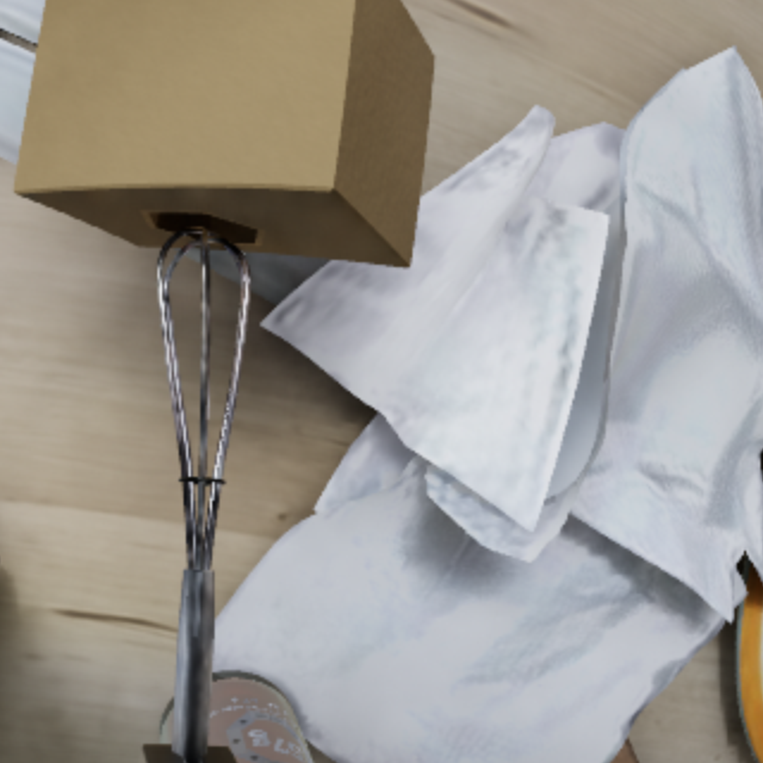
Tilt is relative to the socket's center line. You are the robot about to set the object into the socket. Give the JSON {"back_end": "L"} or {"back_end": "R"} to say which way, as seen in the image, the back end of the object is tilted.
{"back_end": "R"}

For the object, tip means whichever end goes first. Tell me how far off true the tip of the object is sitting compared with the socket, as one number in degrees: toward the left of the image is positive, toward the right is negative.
8°

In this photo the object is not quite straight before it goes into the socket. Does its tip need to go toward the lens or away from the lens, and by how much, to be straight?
Toward the lens, 7°

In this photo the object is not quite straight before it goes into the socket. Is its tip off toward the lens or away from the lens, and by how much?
Away from the lens, 7°

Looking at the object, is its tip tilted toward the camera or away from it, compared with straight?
away
